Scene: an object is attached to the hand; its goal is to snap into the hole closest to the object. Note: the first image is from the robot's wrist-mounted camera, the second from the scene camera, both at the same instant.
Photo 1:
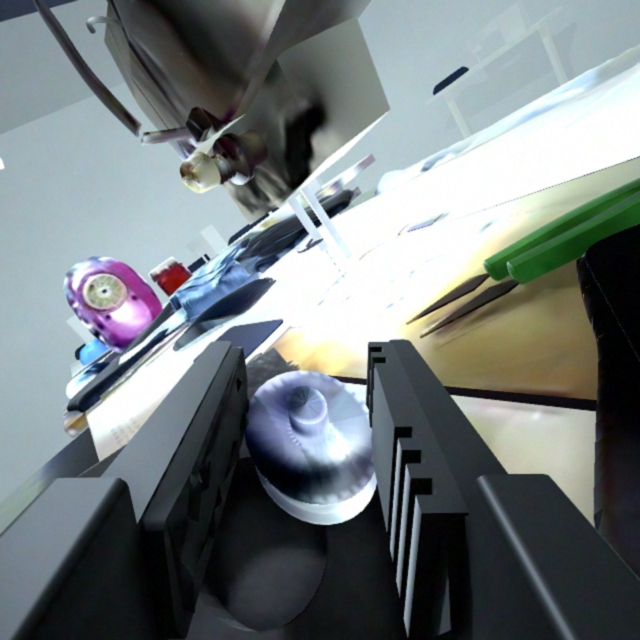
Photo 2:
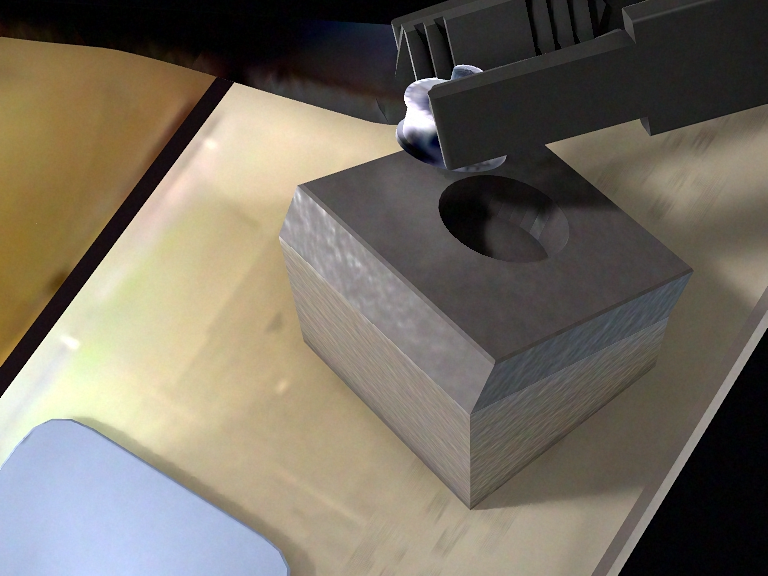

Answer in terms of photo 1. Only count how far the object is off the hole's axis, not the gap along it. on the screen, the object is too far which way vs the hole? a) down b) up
b
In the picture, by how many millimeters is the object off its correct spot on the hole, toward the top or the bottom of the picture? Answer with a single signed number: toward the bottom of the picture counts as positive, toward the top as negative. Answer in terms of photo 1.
-11.0 mm
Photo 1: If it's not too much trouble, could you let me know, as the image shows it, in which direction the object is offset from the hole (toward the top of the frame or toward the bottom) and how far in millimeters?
Toward the top of the frame, 11.0 mm
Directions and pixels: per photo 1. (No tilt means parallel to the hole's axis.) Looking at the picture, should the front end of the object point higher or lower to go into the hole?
higher
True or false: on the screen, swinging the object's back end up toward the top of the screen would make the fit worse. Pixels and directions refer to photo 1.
True
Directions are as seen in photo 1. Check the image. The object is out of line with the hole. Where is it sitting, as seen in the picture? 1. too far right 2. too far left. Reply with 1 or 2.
1
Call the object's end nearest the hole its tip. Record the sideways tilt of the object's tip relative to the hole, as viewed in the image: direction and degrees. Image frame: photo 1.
Left, 9°
